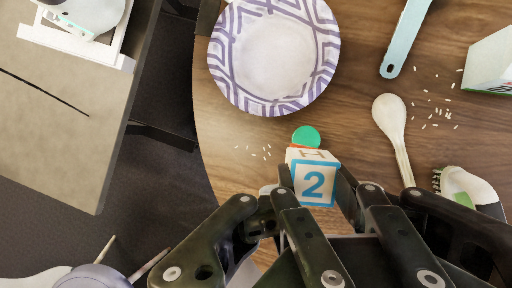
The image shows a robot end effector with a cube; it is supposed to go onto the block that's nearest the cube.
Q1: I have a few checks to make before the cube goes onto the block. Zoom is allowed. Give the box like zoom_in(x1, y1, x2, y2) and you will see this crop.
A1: zoom_in(250, 110, 350, 210)
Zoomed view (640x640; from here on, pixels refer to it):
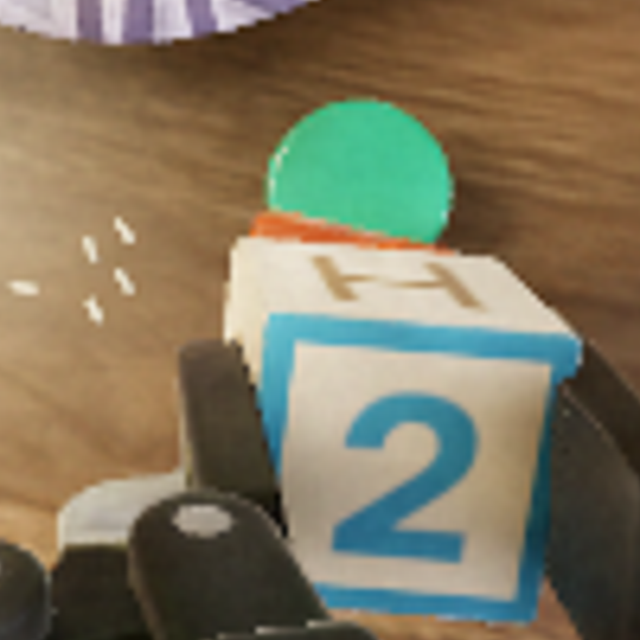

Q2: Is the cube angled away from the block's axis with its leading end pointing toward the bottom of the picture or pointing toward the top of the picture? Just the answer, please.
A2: up

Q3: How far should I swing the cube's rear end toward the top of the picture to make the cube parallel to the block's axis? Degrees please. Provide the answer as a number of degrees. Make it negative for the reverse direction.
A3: +12

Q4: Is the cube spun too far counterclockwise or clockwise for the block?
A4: Counterclockwise

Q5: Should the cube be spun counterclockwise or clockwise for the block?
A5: Clockwise

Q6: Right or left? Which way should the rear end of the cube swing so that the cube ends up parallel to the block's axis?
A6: left

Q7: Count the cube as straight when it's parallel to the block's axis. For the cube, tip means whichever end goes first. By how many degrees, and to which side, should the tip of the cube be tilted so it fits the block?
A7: 8° to the right

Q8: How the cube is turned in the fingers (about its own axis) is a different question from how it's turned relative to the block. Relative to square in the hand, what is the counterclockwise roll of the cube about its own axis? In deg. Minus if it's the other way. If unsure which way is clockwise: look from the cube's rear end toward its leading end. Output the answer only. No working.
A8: -7

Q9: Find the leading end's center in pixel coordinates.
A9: (350, 372)

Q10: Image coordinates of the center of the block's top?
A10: (346, 357)

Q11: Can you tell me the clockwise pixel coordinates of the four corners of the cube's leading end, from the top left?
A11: (233, 234), (500, 255), (462, 504), (205, 484)

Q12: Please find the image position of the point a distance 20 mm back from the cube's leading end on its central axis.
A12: (384, 435)

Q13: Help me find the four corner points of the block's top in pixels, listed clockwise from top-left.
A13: (256, 211), (498, 268), (439, 505), (200, 443)

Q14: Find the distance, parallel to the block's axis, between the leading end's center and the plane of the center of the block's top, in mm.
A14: Hard to tell from nearly end-on: about 0 to 17 mm. A side view would help.

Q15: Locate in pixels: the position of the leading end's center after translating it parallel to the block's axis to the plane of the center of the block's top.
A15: (347, 362)

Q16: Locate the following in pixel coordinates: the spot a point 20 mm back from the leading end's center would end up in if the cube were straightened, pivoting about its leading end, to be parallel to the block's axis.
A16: (356, 395)
